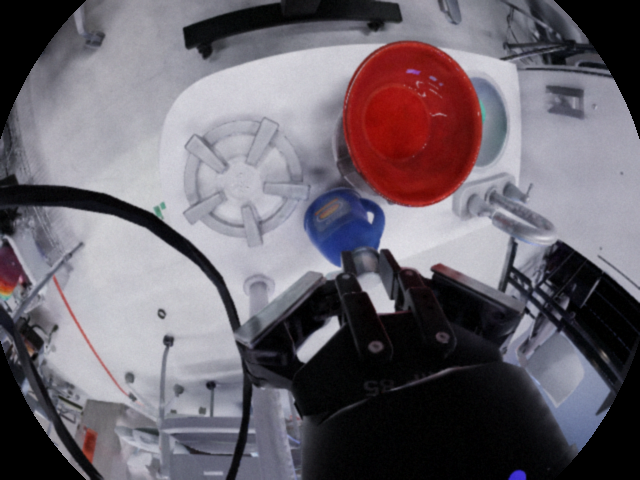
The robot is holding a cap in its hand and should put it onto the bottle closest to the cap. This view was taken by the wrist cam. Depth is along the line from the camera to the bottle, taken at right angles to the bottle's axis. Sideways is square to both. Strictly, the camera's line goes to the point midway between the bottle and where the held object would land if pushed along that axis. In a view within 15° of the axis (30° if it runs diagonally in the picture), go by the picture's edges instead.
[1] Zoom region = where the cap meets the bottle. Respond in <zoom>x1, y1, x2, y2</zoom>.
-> <zoom>310, 200, 410, 300</zoom>
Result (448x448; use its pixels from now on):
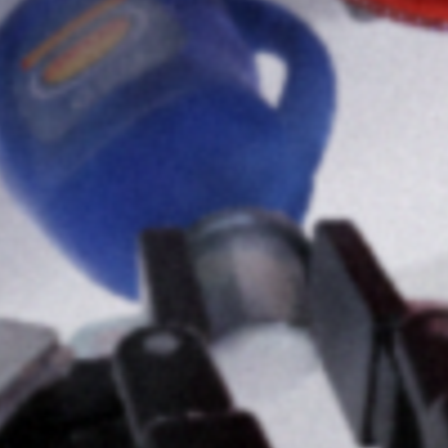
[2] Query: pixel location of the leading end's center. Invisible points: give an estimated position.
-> x=238, y=263
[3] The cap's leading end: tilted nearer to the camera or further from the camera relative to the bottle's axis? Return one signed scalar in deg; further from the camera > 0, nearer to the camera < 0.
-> -1
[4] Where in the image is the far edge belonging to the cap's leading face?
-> x=269, y=308
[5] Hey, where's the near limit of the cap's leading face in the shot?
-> x=204, y=214
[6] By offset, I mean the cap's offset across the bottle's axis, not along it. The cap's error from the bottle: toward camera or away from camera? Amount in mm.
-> Toward camera, 2.3 mm.
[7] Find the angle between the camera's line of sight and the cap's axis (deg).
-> 43 degrees
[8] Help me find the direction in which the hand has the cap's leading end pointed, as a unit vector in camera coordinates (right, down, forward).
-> [0.01, -0.61, 0.79]
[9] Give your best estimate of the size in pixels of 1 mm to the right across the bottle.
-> 5.4
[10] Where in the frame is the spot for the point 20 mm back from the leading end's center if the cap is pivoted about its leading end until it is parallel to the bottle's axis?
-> x=284, y=329
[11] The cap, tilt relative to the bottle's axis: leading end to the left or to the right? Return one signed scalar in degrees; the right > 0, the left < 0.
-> 16
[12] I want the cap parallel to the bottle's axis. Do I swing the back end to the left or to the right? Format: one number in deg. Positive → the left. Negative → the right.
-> -16
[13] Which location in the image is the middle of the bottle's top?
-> x=219, y=240
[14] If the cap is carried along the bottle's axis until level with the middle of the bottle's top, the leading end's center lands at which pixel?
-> x=216, y=230
